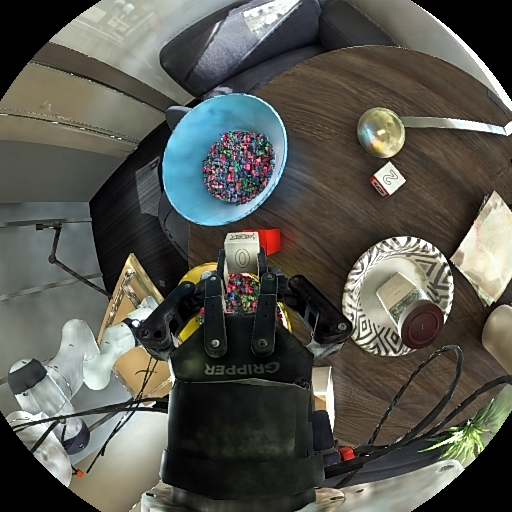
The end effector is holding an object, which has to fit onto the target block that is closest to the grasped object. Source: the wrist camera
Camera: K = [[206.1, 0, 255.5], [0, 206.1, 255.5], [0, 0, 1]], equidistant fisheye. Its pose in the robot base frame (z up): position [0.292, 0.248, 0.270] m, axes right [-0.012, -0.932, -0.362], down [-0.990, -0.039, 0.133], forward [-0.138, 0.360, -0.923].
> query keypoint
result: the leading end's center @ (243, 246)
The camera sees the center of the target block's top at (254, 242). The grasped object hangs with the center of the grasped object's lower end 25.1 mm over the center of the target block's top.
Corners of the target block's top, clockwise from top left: (241, 230), (266, 229), (266, 255), (242, 255)
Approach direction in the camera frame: [0.36, -0.13, 0.92]
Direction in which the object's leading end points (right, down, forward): [-0.03, -0.39, 0.92]
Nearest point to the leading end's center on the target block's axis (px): (244, 244)
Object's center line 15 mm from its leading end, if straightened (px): (236, 247)
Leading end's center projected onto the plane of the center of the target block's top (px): (252, 244)
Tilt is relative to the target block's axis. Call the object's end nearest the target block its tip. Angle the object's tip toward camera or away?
toward
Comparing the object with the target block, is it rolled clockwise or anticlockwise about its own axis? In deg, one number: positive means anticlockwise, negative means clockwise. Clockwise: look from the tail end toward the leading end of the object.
-3
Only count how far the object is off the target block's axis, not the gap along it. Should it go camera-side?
Yes.
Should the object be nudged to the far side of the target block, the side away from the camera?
No
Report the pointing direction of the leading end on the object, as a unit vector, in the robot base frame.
[0.26, 0.38, -0.89]
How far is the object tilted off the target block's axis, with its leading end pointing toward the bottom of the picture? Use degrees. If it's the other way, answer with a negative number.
-20
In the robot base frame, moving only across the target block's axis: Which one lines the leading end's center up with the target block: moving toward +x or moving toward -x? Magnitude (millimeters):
+x, 1.8 mm
